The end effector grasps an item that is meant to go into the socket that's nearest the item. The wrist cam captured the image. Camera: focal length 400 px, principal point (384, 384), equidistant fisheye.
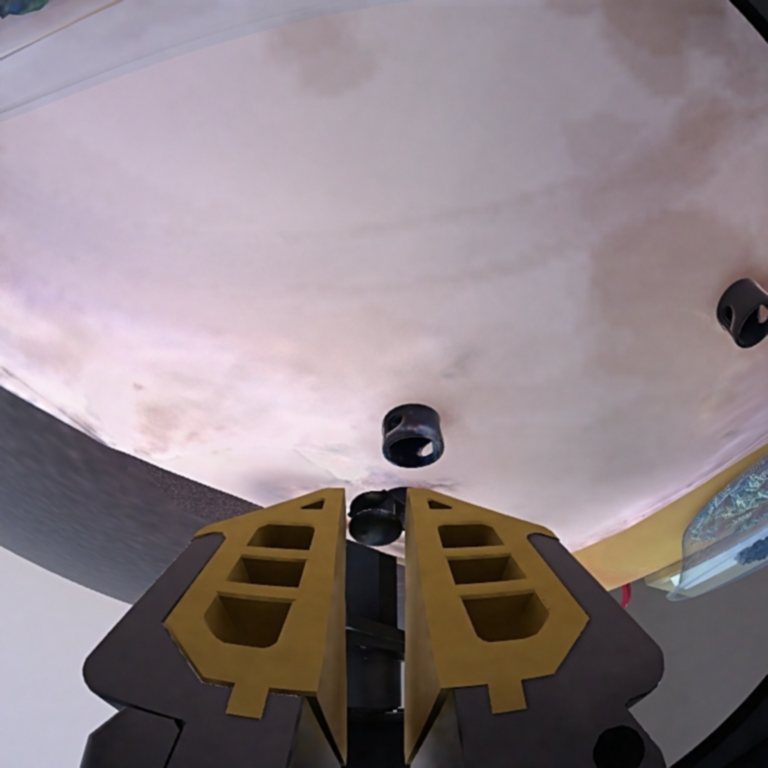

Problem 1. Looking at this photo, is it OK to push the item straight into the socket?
Not yet. Tilt the item's tail end 16 deg away from the camera, pivoting on its leading end. Shift the item 9.9 mm right and 6.2 mm towards the camera. Then push it straight in.
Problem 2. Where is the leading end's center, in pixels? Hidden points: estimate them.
(375, 508)
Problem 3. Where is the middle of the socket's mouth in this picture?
(413, 452)
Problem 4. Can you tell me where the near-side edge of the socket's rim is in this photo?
(414, 436)
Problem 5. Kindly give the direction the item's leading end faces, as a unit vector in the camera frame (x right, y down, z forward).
[-0.01, -0.49, 0.87]
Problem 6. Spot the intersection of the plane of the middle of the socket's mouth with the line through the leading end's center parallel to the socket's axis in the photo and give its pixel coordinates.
(376, 466)
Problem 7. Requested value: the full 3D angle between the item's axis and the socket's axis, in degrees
16
